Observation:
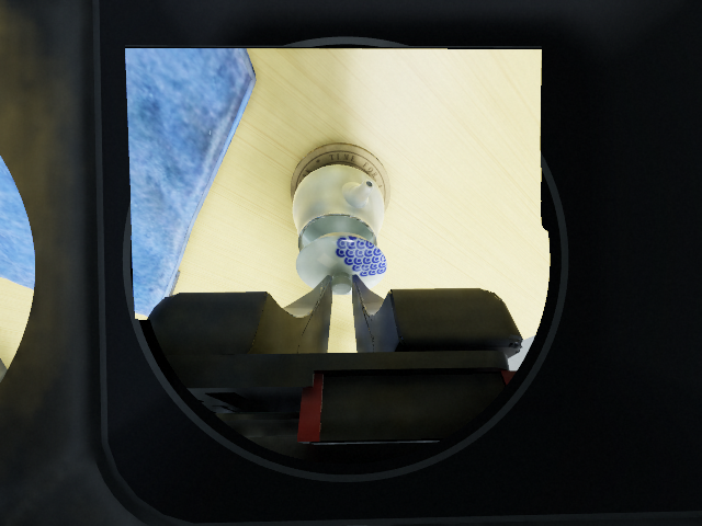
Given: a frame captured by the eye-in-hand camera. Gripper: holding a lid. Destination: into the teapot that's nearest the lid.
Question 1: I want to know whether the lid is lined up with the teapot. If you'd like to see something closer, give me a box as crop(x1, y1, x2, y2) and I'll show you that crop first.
crop(230, 170, 380, 320)
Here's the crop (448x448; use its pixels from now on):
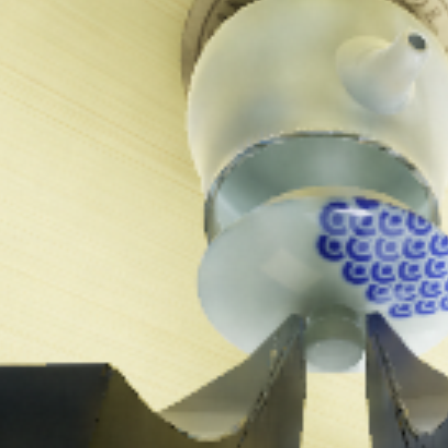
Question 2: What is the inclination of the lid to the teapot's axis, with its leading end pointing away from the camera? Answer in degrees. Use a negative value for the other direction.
-5
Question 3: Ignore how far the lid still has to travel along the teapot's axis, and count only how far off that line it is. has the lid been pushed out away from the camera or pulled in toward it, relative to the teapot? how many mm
pulled in toward the camera, 3.5 mm
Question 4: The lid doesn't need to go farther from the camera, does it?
Yes, it does.
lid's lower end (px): (334, 262)
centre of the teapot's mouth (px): (322, 232)
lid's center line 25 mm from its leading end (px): (333, 345)
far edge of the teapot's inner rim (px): (322, 308)
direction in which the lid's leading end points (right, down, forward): [-0.01, -0.75, 0.66]
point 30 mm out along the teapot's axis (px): (320, 315)
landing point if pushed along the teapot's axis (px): (335, 222)
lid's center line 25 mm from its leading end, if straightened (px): (334, 339)
